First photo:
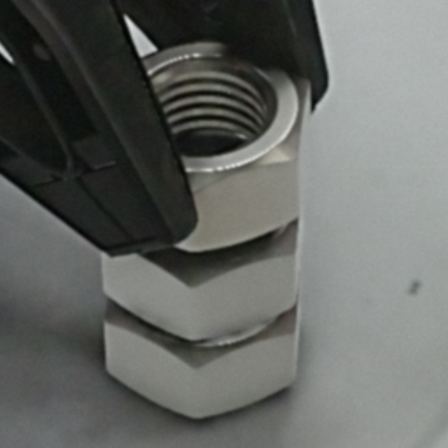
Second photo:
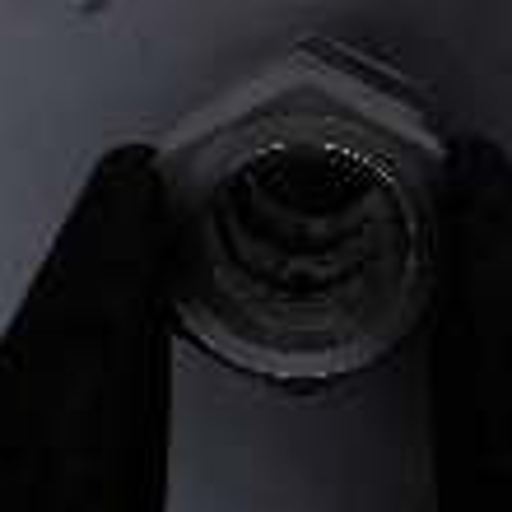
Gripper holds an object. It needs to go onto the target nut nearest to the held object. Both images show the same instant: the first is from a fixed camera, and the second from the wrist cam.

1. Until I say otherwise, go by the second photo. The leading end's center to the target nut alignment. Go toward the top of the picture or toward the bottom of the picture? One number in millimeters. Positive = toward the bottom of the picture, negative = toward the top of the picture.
0.4
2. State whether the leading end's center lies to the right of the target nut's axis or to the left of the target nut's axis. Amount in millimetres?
0.2 mm left
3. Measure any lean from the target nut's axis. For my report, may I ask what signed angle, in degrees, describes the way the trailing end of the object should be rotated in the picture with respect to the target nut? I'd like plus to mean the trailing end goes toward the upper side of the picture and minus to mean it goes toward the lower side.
+2.8°
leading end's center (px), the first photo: (208, 178)
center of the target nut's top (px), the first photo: (205, 197)
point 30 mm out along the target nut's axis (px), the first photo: (204, 12)
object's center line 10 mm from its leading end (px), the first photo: (204, 118)
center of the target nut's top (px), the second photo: (301, 207)
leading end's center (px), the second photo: (299, 210)
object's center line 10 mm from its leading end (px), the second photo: (302, 243)
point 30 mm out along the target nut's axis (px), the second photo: (303, 300)
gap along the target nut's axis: 3.3 mm
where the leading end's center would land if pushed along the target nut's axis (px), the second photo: (299, 202)
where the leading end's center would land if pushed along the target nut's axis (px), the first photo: (208, 198)
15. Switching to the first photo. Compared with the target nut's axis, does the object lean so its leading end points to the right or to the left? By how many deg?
2.7° right
